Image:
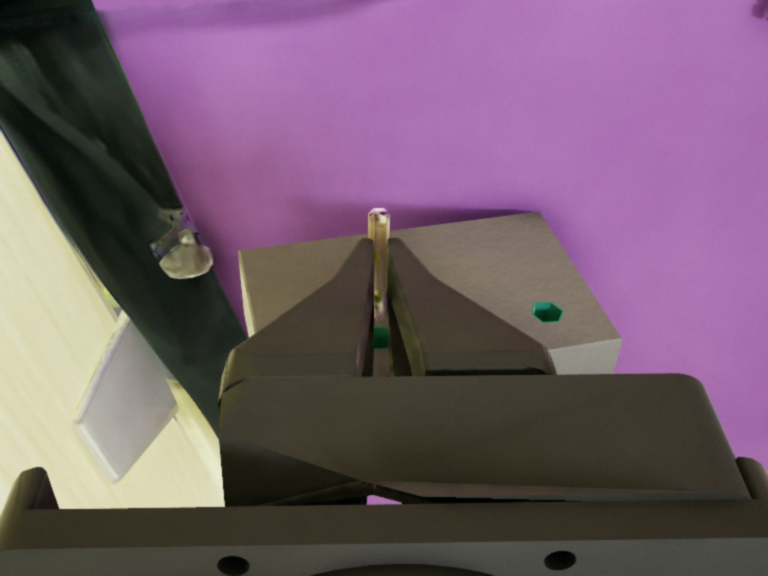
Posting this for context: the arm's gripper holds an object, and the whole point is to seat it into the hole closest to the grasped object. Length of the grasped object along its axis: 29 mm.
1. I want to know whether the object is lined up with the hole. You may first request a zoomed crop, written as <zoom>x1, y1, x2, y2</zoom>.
<zoom>270, 220, 500, 450</zoom>
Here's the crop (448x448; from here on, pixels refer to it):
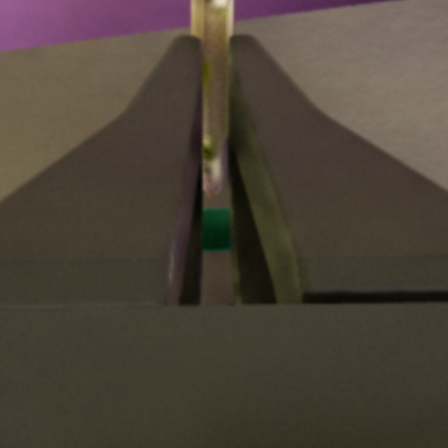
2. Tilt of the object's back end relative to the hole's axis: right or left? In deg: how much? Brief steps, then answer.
Leading end at (212, 195)
20 mm back along its center line: (212, 55)
If it were straight, that would be at (216, 67)
The difference has a component of 4.2 px left
At about 8.6 px/mm, that's 4.2 / 8.6 = 0.5 mm
Its back end leans asin(0.5 / 20) = 1° that way, so its leading end points right
=> Left, 1°
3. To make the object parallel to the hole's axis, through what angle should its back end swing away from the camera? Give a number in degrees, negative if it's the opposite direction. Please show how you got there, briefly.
Leading end at (212, 195)
20 mm back along its center line: (212, 55)
If it were straight, that would be at (216, 67)
The difference has a component of 13.8 px away from the camera
At about 5.33 px/mm, that's 13.8 / 5.33 = 2.6 mm
Its back end leans asin(2.6 / 20) = 7° that way, so its leading end points toward the camera
=> -7
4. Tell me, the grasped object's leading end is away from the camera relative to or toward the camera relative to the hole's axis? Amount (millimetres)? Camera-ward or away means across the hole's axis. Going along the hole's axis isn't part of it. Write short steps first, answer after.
Leading end at (212, 195), hole at (215, 229)
Gap along the axis ≈ 7.8 mm
Pushed straight in, it lands at (210, 240)
Its miss has a component of 11.3 px toward the camera
Scale that way ≈ 5.5 px/mm
Offset = 11.3 / 5.5 = 2.1 mm
=> Toward, 2.1 mm
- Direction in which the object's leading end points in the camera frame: [-0.01, 0.84, 0.55]
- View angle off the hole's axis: 46°
